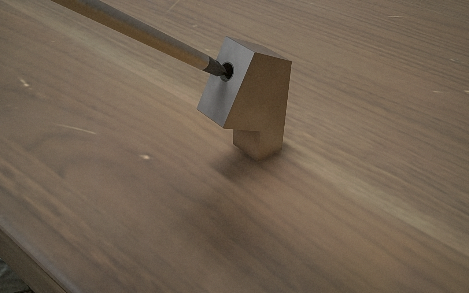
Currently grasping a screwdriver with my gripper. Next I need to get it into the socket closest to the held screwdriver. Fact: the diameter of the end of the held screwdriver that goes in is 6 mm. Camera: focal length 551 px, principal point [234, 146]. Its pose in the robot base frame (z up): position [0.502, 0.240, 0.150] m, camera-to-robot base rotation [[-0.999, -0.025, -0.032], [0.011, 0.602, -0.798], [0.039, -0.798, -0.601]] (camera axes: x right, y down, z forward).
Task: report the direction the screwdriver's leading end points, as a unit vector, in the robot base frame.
[-0.60, -0.53, -0.60]

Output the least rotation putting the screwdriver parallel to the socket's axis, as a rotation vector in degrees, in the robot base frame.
[-6, 7, 0]

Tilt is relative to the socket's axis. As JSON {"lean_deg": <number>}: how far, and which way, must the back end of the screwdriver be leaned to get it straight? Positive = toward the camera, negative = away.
{"lean_deg": -3}

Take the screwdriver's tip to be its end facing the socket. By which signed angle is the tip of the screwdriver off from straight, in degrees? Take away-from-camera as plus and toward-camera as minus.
+3°

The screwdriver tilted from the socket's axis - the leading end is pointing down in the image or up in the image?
down

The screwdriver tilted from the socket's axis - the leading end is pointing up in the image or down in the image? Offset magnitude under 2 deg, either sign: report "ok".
down

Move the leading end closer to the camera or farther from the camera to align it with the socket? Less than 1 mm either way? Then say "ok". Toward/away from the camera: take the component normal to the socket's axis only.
ok

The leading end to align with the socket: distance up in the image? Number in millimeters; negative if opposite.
0.5

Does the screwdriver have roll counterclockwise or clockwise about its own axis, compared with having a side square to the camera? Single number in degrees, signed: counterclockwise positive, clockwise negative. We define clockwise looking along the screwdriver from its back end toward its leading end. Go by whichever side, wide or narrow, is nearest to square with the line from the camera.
-14
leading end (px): [225, 72]
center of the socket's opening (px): [226, 71]
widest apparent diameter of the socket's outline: 17 px
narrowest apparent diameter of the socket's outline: 13 px
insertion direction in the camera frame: [0.65, 0.02, 0.76]
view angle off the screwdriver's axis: 40 deg
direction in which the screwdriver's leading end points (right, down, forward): [0.57, 0.17, 0.80]
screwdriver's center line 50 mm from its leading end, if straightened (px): [121, 52]
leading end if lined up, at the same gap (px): [226, 71]
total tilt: 10 deg
